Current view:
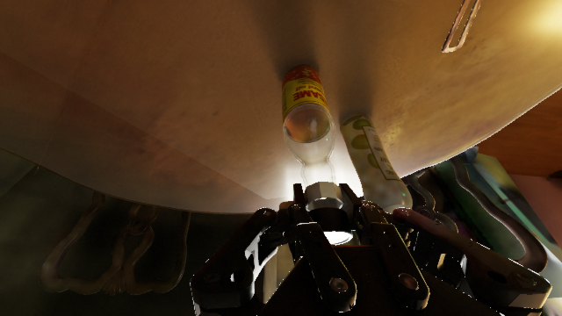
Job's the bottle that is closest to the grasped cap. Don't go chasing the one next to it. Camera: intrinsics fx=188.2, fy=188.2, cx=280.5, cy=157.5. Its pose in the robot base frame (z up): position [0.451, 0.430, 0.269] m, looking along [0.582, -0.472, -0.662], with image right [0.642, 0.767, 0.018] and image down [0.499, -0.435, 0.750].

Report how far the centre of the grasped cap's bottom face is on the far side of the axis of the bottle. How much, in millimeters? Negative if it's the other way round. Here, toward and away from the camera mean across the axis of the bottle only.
+3.7
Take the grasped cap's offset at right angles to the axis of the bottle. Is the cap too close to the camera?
No.
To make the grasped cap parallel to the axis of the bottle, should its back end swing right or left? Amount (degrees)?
0 degrees
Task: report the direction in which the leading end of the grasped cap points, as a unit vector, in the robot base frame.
[-0.01, 0.01, -1.00]
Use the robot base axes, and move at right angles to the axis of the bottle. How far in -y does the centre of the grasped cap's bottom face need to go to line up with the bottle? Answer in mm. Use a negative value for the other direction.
-3.4
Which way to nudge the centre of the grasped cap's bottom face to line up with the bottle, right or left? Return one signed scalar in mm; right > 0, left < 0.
+1.9
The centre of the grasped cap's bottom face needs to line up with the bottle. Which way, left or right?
Right
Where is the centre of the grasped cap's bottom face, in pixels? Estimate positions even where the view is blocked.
(323, 216)
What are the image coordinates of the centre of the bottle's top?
(324, 206)
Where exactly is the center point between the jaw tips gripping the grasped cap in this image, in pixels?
(318, 194)
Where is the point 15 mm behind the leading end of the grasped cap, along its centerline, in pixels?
(327, 236)
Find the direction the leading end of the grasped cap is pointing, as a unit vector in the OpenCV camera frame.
[-0.02, -0.76, 0.65]
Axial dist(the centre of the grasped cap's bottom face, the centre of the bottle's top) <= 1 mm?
No
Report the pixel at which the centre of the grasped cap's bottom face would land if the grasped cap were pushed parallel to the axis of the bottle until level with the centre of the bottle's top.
(322, 208)
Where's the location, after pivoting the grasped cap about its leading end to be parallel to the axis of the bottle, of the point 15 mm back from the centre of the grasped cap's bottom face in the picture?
(327, 236)
